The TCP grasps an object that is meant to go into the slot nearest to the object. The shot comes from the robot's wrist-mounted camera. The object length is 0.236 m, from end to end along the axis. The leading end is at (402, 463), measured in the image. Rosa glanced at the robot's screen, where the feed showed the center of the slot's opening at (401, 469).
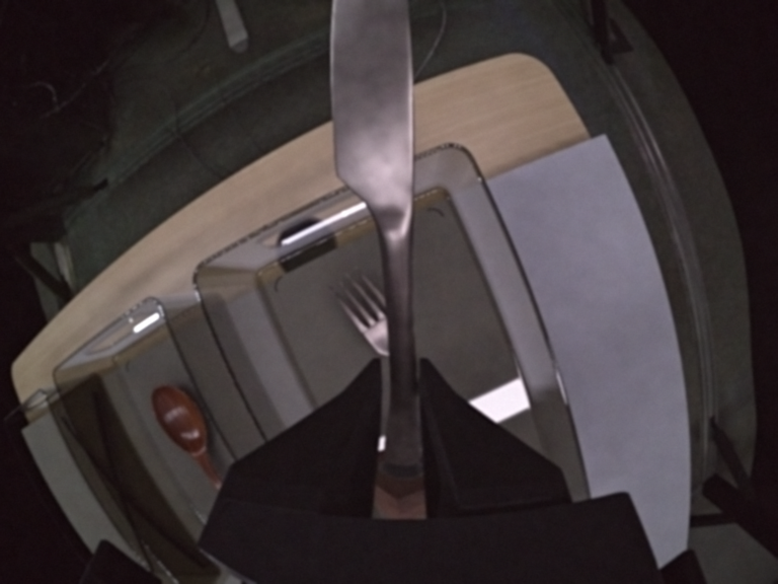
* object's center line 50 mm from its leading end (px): (399, 398)
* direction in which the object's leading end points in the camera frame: [0.05, 0.86, 0.51]
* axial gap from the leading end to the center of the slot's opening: 12.5 mm
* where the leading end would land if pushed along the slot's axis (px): (403, 473)
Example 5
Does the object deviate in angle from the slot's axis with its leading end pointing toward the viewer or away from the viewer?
toward
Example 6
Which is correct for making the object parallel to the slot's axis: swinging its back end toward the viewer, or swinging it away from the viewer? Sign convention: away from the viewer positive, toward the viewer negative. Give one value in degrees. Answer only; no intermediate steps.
-4.9
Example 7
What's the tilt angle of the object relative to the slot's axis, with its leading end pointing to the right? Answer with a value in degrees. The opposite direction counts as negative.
-1.5
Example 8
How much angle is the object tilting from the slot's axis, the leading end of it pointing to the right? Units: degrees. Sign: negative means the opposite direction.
-1.5
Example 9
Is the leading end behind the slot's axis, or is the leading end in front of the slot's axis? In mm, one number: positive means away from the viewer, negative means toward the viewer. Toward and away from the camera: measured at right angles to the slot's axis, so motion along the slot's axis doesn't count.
-2.9
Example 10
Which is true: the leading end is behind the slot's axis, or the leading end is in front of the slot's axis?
in front
